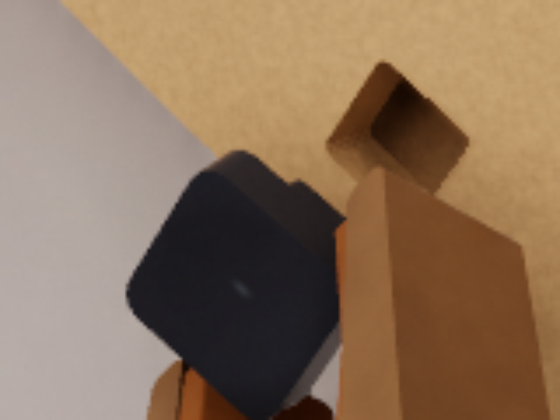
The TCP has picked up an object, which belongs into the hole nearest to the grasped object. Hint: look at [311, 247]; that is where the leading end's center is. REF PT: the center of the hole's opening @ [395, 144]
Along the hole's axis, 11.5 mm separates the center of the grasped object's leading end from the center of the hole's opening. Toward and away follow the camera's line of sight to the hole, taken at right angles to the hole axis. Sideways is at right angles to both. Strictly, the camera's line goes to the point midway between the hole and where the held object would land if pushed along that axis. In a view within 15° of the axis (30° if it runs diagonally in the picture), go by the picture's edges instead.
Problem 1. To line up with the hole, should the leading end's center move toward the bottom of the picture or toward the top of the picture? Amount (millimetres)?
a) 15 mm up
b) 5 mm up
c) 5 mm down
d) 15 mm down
b
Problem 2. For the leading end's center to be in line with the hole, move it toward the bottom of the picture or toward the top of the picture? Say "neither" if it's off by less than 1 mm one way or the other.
Up
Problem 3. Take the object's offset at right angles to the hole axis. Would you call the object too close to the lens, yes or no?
No
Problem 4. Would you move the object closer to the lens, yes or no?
Yes
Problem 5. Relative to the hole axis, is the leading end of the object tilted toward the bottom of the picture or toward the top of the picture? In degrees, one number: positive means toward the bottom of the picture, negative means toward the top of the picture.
-4
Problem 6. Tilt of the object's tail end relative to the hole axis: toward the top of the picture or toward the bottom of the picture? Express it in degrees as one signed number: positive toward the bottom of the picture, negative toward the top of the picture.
4
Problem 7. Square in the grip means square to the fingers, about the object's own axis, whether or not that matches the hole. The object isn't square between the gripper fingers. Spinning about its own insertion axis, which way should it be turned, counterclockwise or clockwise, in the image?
clockwise
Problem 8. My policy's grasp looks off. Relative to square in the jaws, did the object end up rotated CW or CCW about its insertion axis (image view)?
CCW
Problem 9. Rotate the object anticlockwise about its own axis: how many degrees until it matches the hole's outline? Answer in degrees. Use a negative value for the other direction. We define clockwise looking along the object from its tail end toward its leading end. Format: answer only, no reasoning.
0
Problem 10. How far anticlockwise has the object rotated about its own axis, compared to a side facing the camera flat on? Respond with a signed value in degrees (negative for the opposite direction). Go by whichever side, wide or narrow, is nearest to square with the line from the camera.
21
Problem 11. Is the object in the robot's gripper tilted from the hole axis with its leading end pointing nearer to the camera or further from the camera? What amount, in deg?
4 deg further
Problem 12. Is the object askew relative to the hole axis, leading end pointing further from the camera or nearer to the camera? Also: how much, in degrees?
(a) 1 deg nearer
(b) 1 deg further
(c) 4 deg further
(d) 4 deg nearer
c
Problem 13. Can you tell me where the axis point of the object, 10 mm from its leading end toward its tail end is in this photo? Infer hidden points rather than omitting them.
[244, 289]
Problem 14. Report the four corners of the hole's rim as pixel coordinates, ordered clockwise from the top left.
[381, 55], [472, 140], [408, 232], [322, 148]
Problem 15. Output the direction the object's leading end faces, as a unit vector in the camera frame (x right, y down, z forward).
[0.39, -0.18, 0.90]
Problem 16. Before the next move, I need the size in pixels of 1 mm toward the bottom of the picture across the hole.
11.7
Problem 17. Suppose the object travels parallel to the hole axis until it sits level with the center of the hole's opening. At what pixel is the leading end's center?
[388, 212]
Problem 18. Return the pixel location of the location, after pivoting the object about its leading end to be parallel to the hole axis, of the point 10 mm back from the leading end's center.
[234, 283]
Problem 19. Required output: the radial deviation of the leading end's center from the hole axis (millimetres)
6
